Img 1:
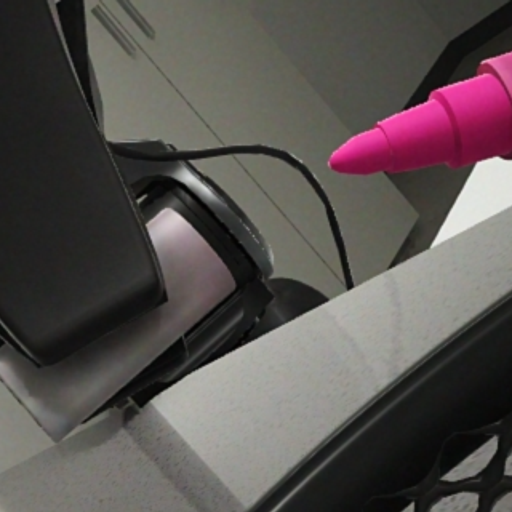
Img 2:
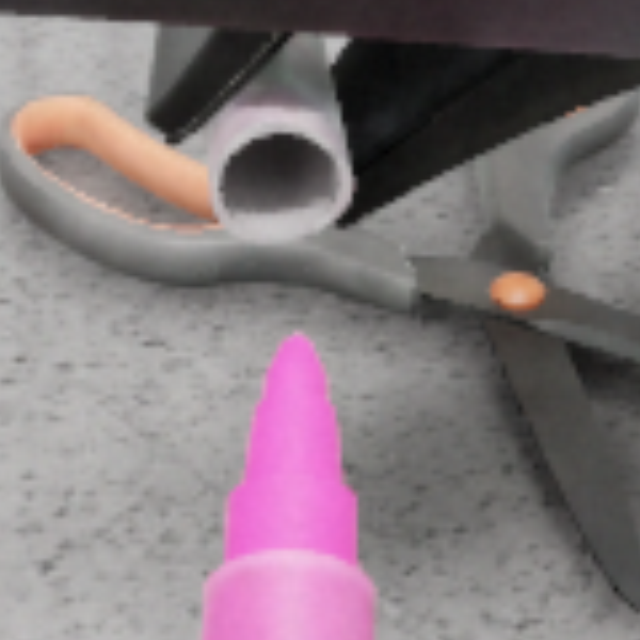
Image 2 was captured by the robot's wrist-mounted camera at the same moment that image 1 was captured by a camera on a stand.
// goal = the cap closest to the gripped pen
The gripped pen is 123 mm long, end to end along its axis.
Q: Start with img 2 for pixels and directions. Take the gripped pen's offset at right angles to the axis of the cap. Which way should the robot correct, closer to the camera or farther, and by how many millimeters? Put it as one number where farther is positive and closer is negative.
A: -3 mm

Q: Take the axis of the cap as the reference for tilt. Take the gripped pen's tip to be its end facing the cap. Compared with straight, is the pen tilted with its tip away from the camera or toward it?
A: It's tilted with its tip toward the camera.

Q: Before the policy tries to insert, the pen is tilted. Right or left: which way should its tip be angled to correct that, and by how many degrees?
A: Left, 9 degrees
